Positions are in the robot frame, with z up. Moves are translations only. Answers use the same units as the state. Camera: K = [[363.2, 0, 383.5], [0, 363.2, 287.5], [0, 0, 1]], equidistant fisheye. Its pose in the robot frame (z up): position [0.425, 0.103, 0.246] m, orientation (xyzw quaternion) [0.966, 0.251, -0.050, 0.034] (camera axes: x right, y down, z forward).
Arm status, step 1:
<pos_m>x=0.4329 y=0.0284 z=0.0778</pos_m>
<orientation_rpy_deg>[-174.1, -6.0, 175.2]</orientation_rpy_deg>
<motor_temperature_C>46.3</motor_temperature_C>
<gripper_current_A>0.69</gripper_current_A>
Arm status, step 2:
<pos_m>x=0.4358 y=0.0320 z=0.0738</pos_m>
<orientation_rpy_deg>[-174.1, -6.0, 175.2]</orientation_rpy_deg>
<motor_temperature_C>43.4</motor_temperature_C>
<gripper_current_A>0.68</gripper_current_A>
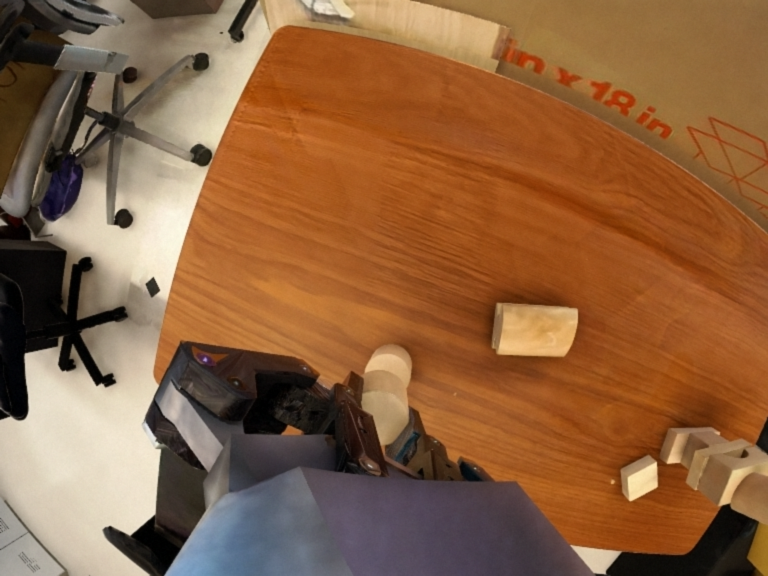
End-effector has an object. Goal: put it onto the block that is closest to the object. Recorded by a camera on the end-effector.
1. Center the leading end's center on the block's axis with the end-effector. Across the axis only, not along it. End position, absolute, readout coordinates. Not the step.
x=0.4361 y=0.0322 z=0.0738
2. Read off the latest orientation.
[-174.1, -6.0, 175.2]
